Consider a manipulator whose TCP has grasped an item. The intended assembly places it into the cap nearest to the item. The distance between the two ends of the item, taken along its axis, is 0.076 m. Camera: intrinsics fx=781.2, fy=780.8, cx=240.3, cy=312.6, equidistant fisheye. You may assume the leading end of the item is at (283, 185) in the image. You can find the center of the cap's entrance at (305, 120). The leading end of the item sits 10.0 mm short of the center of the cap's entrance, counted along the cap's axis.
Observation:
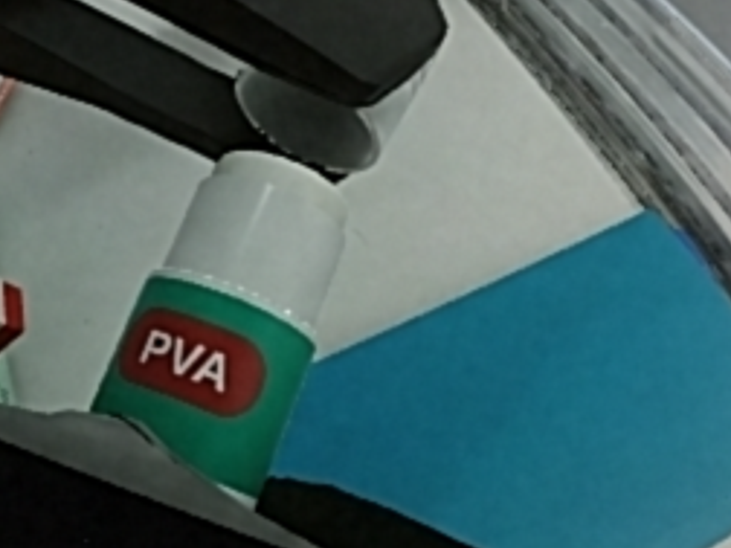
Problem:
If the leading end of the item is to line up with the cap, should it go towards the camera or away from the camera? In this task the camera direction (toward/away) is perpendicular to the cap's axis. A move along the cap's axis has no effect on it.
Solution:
Away
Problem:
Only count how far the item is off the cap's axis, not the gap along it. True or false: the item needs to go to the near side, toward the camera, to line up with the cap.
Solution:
False
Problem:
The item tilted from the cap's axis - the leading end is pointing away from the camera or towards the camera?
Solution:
Towards
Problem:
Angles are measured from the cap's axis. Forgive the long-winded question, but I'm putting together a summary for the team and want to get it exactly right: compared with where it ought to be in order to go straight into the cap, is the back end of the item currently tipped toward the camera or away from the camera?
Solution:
Away
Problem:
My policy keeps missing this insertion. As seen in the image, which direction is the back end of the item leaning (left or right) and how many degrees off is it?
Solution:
Right, 9 degrees
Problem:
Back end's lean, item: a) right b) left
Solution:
a
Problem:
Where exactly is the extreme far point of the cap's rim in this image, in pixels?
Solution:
(287, 150)
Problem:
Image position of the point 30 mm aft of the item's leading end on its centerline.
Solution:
(179, 439)
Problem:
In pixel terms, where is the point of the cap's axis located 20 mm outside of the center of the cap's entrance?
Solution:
(220, 253)
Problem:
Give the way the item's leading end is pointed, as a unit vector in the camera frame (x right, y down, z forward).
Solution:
[0.37, -0.90, 0.22]
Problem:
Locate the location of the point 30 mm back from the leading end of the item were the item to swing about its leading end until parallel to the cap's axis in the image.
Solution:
(139, 417)
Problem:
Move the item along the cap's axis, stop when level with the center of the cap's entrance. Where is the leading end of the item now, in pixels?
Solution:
(324, 120)
